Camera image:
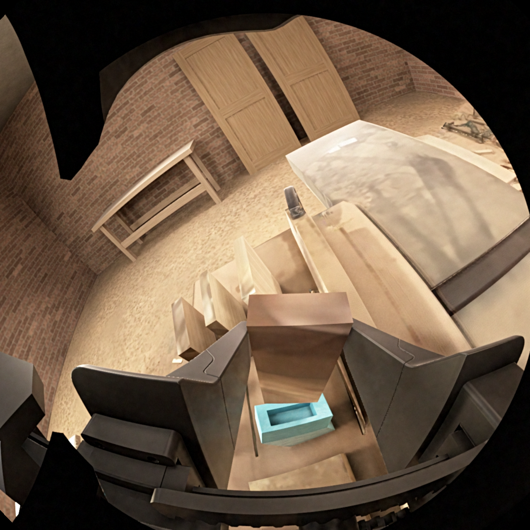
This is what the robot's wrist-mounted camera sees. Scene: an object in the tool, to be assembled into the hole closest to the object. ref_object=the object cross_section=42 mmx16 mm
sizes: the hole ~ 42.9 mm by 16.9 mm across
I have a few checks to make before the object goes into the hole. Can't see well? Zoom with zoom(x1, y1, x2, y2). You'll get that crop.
zoom(90, 220, 370, 500)
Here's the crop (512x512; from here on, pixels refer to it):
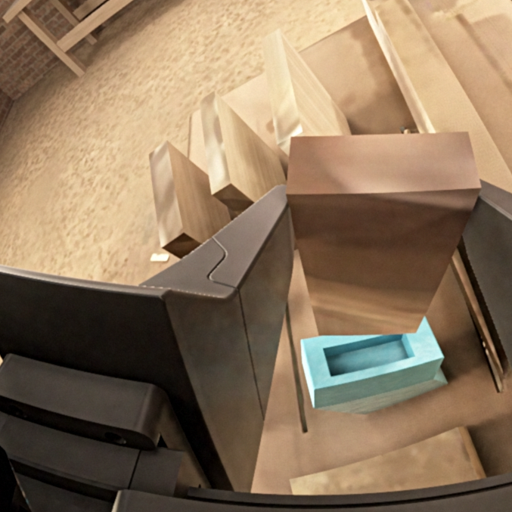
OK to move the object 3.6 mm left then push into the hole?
Not yet. That move goes the wrong way. Tilt the object's tail end 15° away from the camera, pivoting on its leading end. Twist it 15° counterclockwise, as seen from its tail end. Shift the object 3.6 mm right. Then slide it straight in.
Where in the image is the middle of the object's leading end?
[367, 318]
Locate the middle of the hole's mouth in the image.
[369, 353]
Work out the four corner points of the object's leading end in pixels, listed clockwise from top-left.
[319, 302], [413, 299], [416, 333], [318, 335]
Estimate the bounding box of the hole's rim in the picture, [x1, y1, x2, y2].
[322, 329, 415, 377]
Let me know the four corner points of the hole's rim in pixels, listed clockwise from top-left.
[322, 348], [404, 329], [415, 356], [330, 377]
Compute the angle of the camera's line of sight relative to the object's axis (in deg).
17°
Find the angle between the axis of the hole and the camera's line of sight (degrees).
27°
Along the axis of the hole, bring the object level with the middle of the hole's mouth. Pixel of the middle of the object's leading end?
[361, 351]
